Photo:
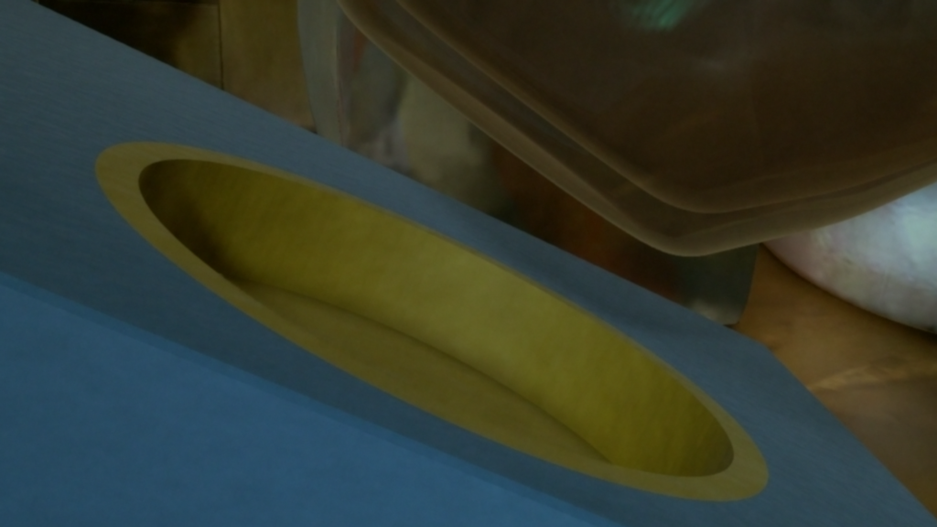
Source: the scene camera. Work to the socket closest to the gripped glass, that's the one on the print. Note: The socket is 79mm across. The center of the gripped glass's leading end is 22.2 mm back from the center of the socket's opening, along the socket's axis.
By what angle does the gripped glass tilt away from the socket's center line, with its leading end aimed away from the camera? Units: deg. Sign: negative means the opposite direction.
-1
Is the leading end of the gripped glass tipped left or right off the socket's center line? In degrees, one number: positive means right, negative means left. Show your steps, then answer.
Leading end at (508, 134)
10 mm back along its center line: (557, 66)
If it were straight, that would be at (545, 58)
The difference has a component of 14.6 px right
At about 8.5 px/mm, that's 14.6 / 8.5 = 1.7 mm
Its back end leans asin(1.7 / 10) = 10° that way, so its leading end points left
So: -10
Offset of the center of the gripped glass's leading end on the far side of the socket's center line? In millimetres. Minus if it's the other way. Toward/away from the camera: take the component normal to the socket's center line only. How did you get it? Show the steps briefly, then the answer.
Leading end at (508, 134), socket at (451, 305)
Gap along the axis ≈ 22.2 mm
Pushed straight in, it lands at (428, 297)
Its miss has a component of 2.4 px closer to the camera
Scale that way ≈ 1.76 px/mm
Offset = 2.4 / 1.76 = 1.4 mm
So: -1.4
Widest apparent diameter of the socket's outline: 657 px
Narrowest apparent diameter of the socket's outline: 146 px
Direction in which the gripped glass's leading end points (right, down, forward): [-0.60, 0.79, 0.14]
